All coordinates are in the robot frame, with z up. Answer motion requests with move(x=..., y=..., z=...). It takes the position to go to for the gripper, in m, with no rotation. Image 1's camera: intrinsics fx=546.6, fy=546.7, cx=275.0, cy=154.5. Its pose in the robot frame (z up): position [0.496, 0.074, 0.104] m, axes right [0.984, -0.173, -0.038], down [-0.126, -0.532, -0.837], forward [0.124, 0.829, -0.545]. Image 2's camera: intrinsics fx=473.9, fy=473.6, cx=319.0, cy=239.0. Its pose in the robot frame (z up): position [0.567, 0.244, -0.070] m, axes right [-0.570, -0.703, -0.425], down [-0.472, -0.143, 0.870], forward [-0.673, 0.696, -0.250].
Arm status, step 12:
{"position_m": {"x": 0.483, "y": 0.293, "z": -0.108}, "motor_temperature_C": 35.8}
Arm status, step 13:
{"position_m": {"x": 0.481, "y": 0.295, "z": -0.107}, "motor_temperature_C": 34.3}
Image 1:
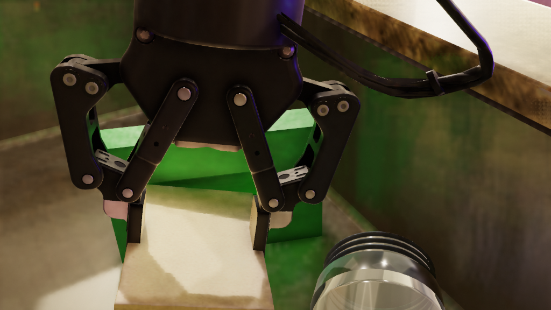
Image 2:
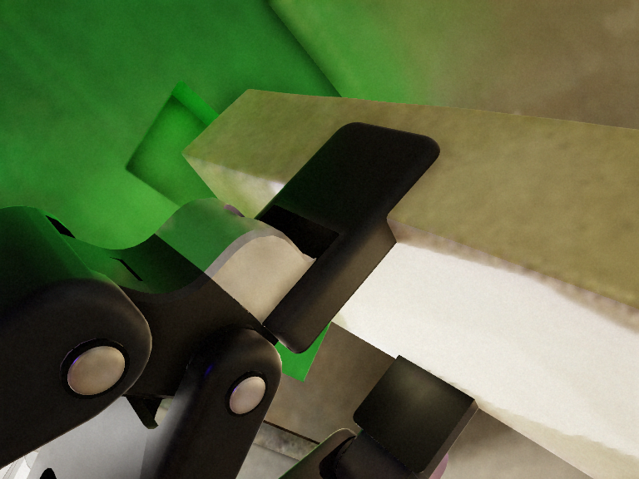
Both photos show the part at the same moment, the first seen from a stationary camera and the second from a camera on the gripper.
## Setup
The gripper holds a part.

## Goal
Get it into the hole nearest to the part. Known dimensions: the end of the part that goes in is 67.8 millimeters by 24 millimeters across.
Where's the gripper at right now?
{"x": 0.481, "y": 0.295, "z": -0.107}

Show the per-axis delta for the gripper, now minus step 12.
{"x": -0.002, "y": 0.002, "z": 0.001}
